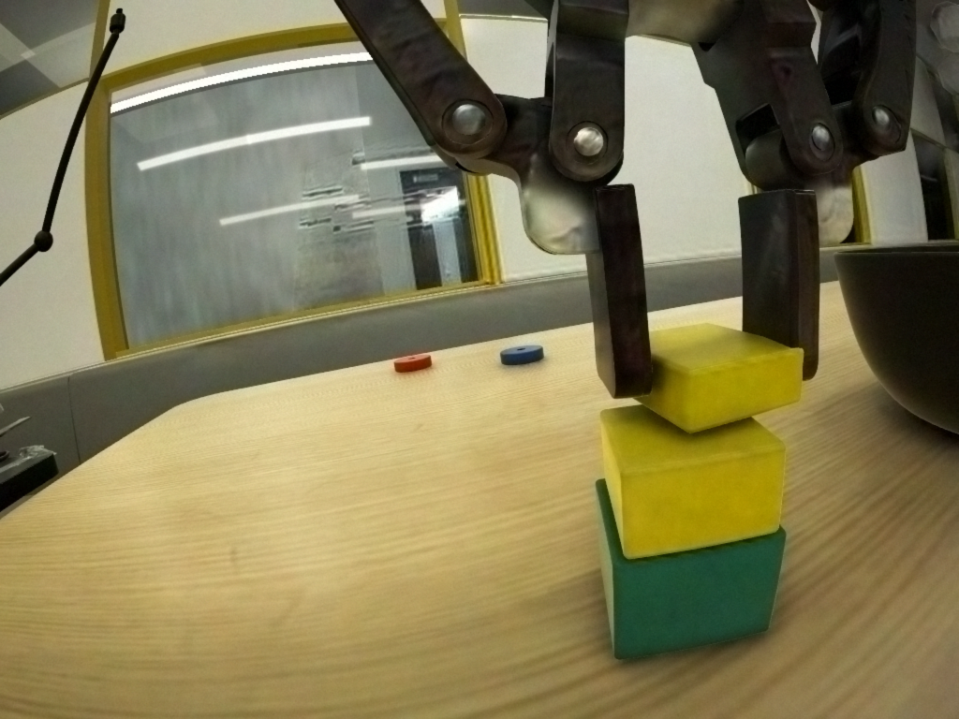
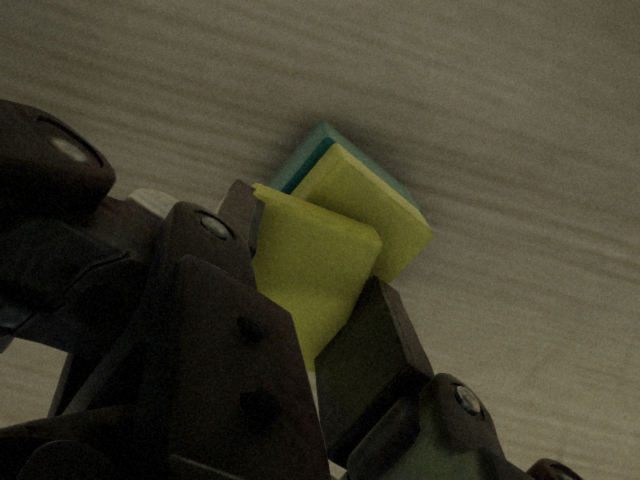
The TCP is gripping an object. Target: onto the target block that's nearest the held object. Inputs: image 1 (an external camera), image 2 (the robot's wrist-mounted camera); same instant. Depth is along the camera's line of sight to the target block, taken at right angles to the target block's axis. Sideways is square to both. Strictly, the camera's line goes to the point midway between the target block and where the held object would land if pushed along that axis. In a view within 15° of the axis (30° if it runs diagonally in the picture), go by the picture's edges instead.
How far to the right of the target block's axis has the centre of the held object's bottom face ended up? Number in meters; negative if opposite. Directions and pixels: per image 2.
-0.0122
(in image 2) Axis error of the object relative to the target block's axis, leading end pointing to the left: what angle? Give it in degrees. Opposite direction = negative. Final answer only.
1
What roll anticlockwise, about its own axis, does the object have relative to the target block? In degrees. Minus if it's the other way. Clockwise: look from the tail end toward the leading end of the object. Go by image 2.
17
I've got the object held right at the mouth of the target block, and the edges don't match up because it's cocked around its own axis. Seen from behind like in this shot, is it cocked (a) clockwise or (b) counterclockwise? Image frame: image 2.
b
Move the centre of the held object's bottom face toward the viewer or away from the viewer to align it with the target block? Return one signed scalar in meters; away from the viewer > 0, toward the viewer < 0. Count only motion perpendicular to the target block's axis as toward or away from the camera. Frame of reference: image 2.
-0.0017
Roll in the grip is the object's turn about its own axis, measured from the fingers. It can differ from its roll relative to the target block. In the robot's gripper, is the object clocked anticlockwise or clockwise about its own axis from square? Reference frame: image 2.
anticlockwise
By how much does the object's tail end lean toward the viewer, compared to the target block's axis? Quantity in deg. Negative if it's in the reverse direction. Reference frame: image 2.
4
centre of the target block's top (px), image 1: (682, 423)
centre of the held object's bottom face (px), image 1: (701, 394)
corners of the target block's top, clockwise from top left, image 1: (598, 408), (721, 391), (789, 442), (620, 471)
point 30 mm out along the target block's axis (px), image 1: (668, 256)
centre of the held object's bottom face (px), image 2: (288, 270)
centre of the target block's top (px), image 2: (342, 252)
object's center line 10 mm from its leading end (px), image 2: (289, 288)
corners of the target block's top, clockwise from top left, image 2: (341, 157), (438, 235), (342, 336), (246, 269)
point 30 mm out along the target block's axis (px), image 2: (359, 321)
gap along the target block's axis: 0.0019 m
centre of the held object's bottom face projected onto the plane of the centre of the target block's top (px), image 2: (288, 267)
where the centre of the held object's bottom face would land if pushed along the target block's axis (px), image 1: (701, 403)
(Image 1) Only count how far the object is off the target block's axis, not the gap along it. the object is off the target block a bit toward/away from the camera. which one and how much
away, 11.7 mm
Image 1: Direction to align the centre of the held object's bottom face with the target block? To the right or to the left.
left
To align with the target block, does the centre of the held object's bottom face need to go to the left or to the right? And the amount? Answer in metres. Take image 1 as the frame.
left, 0.0040 m
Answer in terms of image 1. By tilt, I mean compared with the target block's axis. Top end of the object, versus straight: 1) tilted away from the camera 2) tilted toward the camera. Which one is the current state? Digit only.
2
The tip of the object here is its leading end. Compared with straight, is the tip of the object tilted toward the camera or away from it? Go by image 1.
The tip is tilted 3° away from the camera.
